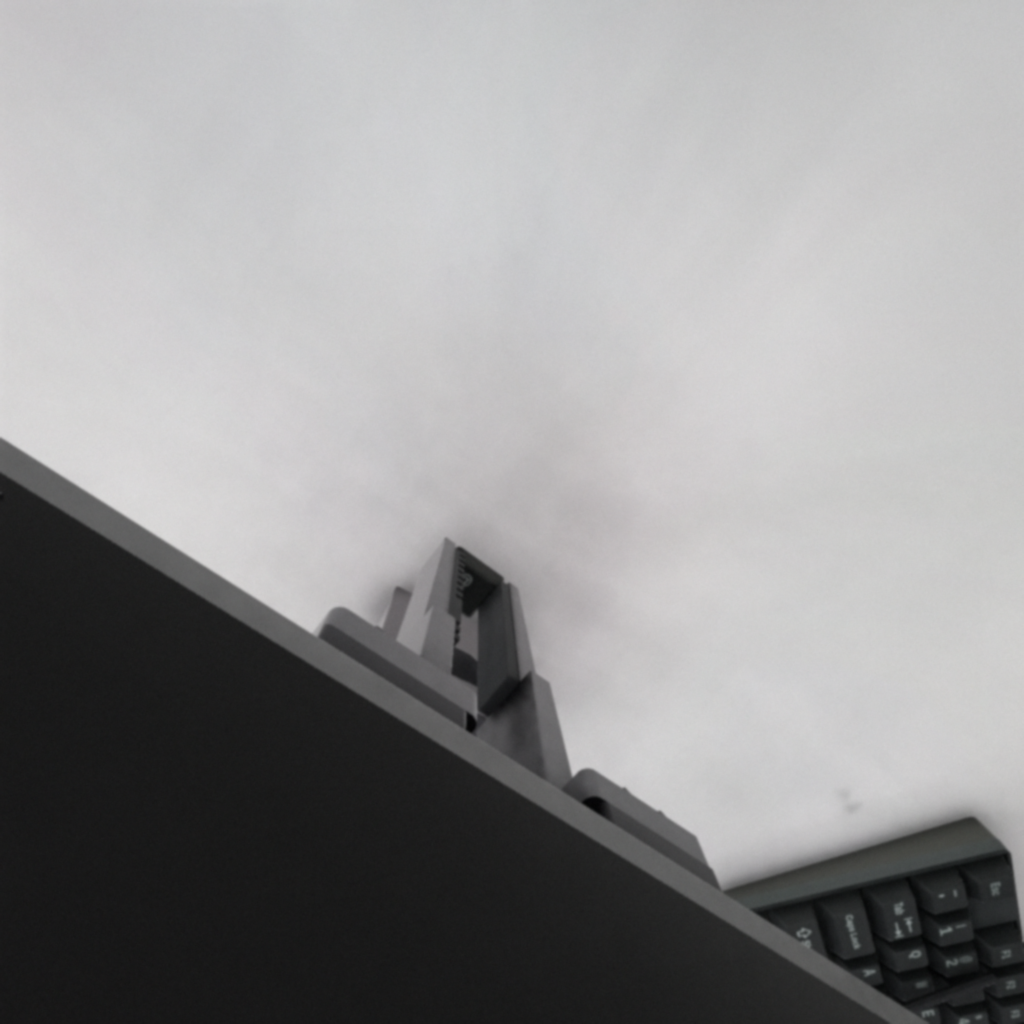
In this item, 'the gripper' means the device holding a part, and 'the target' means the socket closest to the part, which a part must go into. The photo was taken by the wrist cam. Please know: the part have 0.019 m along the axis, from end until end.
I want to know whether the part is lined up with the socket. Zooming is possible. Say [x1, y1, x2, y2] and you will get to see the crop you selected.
[260, 460, 520, 720]
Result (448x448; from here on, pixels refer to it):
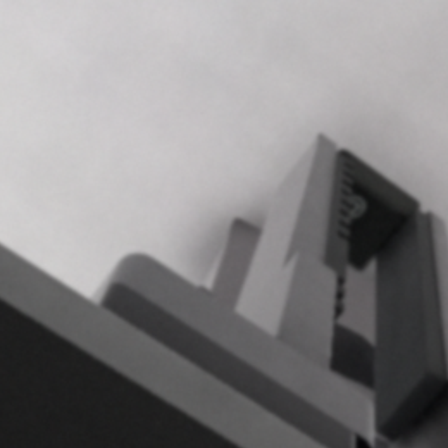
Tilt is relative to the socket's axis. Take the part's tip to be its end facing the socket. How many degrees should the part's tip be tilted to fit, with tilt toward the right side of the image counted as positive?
9.5°
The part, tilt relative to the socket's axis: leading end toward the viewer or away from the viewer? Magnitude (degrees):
Away, 1.6°
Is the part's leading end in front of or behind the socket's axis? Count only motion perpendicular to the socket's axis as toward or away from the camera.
In front
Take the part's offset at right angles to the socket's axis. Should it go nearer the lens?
No
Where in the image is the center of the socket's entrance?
[345, 351]
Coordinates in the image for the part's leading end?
[320, 250]
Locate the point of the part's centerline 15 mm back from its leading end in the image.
[370, 192]
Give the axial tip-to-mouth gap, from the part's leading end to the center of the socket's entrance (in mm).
18.7 mm
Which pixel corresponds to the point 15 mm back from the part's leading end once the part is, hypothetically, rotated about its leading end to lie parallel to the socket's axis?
[359, 183]
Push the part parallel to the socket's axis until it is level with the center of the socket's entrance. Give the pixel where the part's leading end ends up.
[273, 329]
